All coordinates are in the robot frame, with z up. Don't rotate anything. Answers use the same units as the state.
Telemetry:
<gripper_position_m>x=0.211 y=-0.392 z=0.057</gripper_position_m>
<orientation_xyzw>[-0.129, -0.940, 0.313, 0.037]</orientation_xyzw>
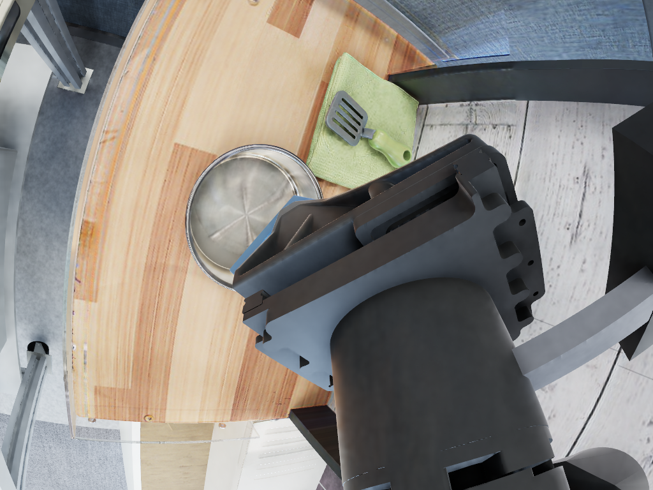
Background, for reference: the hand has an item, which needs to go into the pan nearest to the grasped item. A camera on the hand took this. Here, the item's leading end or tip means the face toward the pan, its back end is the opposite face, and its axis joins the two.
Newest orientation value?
[-0.129, -0.940, 0.313, 0.037]
